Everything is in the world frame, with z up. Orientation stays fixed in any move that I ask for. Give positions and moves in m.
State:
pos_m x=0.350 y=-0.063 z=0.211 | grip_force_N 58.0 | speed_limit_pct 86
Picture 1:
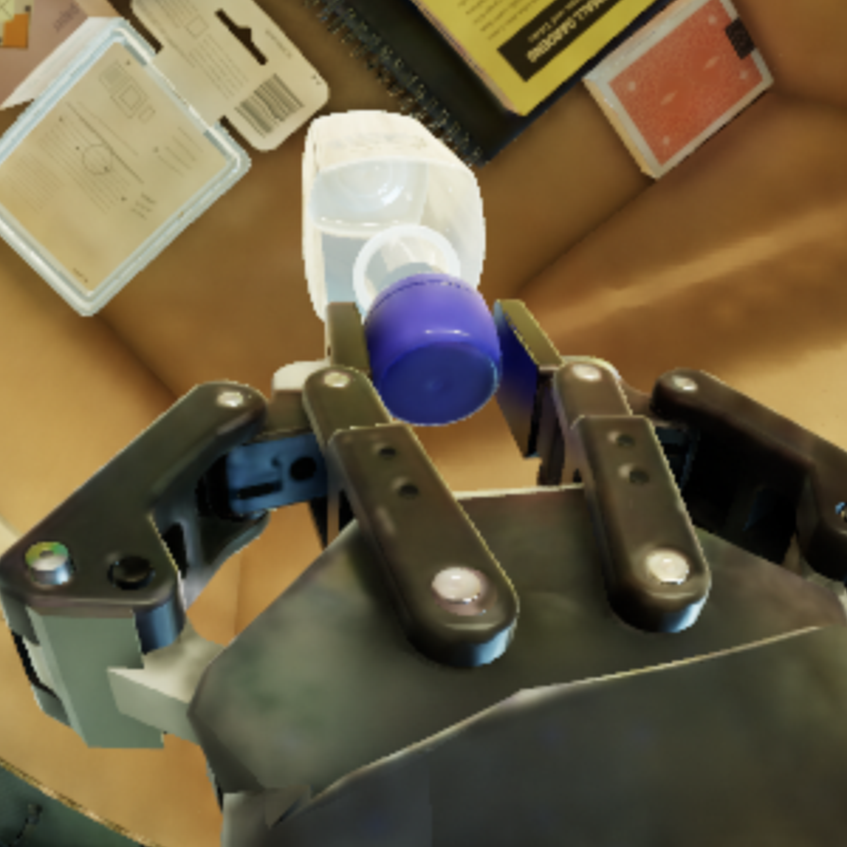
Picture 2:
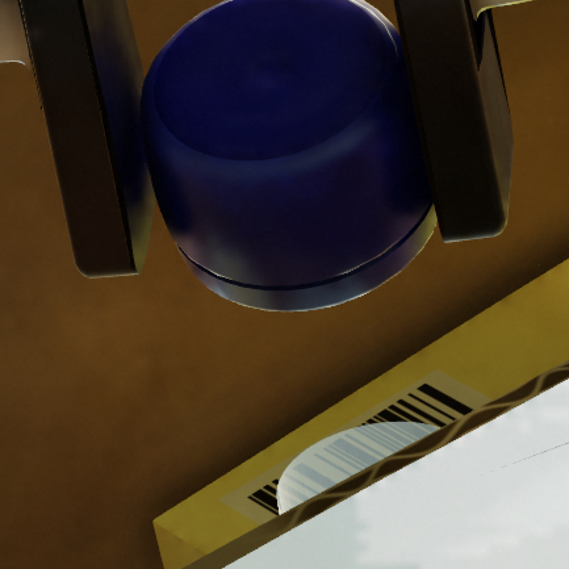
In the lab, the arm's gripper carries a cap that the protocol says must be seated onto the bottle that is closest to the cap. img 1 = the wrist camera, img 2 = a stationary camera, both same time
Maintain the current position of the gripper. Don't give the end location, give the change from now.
x=0.000 y=0.000 z=0.000
